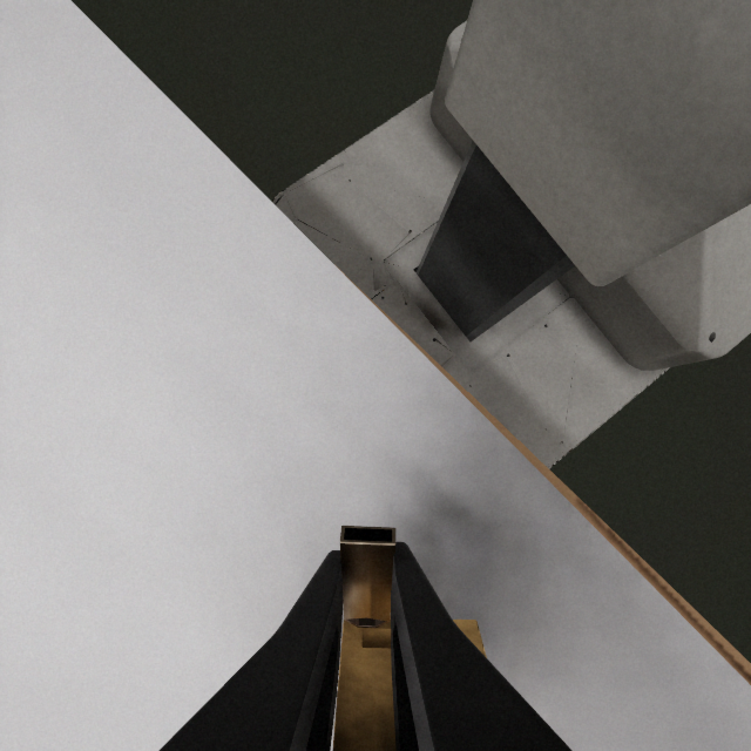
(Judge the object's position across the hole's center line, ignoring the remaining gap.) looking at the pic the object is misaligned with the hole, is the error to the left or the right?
to the left
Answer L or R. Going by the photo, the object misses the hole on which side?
L
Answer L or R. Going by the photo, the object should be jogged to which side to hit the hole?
R
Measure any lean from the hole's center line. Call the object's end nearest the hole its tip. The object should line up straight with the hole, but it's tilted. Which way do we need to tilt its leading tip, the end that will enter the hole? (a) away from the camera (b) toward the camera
b
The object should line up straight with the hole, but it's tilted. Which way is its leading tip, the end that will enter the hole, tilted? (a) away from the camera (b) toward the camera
a
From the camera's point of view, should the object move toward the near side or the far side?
Toward the near side.
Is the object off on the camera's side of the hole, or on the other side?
the other side
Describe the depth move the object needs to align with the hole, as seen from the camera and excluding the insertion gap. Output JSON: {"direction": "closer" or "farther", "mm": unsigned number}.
{"direction": "closer", "mm": 3.2}
